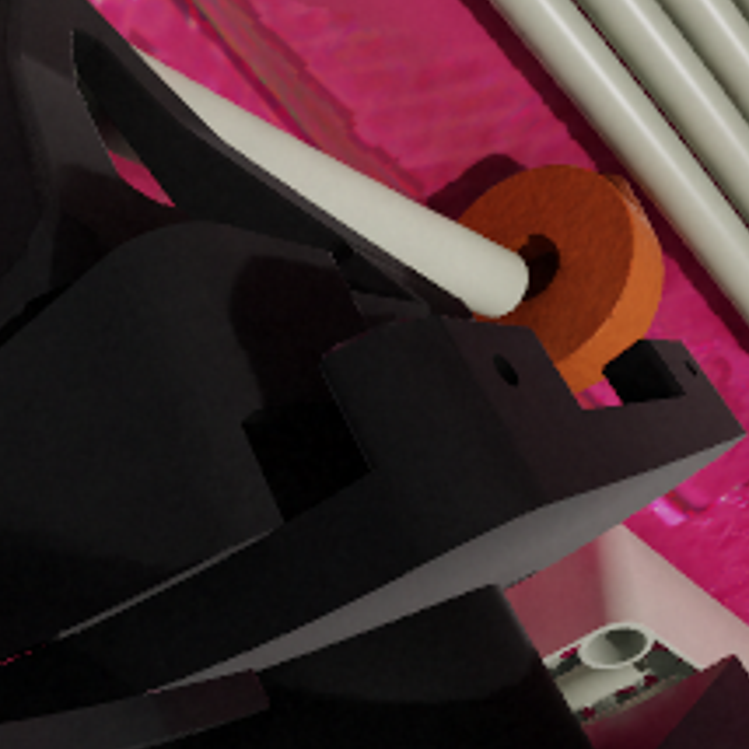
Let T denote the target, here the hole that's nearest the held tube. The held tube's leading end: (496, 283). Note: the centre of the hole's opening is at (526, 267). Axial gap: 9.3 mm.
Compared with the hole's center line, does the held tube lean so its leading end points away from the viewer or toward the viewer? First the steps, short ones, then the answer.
If it were straight, the held tube would be seen about 40° from end-on
It's seen about 35° from end-on
Its tail end leans 40 - 35 = 5° toward the viewer, so its leading end points away from the viewer
Answer: away

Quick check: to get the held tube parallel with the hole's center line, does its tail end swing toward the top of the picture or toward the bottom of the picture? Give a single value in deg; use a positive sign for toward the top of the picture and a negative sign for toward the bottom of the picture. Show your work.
Leading end at (496, 283)
50 mm back along its center line: (372, 226)
If it were straight, that would be at (378, 193)
The difference has a component of 28.8 px toward the bottom of the picture
At about 4.71 px/mm, that's 28.8 / 4.71 = 6.1 mm
Its tail end leans asin(6.1 / 50) = 7° that way, so its leading end points toward the top of the picture
Answer: 7

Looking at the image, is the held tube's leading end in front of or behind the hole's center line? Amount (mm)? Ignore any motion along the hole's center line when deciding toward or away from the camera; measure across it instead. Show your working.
Leading end at (496, 283), hole at (526, 267)
Gap along the axis ≈ 9.3 mm
Pushed straight in, it lands at (515, 296)
Its miss has a component of 10.1 px toward the viewer
Scale that way ≈ 2.98 px/mm
Offset = 10.1 / 2.98 = 3.4 mm
Answer: 3.4 mm in front
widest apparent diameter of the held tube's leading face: 70 px
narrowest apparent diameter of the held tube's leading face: 57 px
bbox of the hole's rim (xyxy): [493, 233, 559, 302]
